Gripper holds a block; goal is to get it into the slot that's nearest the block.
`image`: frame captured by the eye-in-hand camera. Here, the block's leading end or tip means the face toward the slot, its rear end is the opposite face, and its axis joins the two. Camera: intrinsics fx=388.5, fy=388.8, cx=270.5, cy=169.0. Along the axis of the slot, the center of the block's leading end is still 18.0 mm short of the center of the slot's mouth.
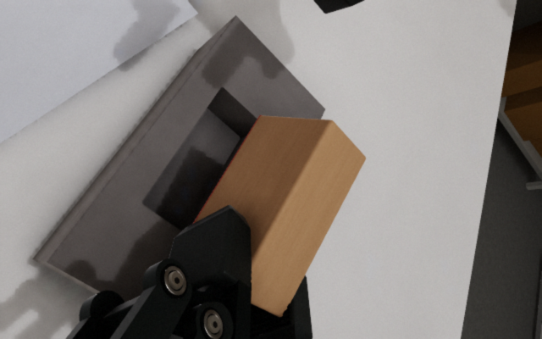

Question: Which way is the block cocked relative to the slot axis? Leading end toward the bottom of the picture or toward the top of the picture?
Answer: up
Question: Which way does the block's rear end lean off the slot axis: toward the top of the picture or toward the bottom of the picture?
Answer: down
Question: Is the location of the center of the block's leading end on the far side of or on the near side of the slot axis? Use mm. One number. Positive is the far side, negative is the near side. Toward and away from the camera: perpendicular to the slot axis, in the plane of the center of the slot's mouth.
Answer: -4.6
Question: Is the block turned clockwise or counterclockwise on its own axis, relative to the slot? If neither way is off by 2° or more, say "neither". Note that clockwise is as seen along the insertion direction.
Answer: counterclockwise
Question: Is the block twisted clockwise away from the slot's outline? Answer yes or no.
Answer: No
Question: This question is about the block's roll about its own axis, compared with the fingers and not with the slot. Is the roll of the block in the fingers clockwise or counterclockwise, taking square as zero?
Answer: counterclockwise
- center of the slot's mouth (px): (211, 160)
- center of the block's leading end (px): (239, 193)
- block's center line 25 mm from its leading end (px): (295, 214)
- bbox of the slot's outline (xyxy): [140, 86, 265, 243]
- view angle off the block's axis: 35°
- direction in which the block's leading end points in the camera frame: [-0.60, -0.15, 0.79]
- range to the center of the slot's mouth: 13.1 cm
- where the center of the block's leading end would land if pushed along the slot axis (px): (210, 200)
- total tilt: 18°
